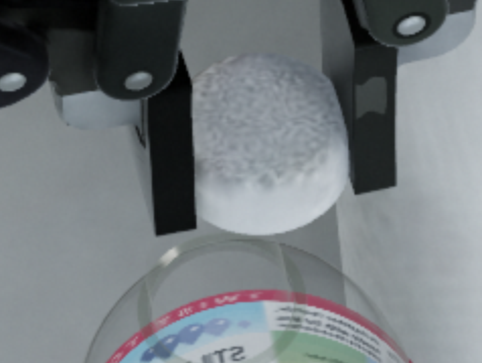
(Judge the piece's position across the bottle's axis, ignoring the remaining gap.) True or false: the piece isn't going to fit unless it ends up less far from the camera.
True
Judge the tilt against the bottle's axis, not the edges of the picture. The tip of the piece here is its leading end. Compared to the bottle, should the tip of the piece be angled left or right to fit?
Right.
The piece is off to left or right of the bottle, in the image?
Right
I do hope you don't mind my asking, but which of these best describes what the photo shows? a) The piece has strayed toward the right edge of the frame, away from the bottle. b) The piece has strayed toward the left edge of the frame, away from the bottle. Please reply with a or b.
a
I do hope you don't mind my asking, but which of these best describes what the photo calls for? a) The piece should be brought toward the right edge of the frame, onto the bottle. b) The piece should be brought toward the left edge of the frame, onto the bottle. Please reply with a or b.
b
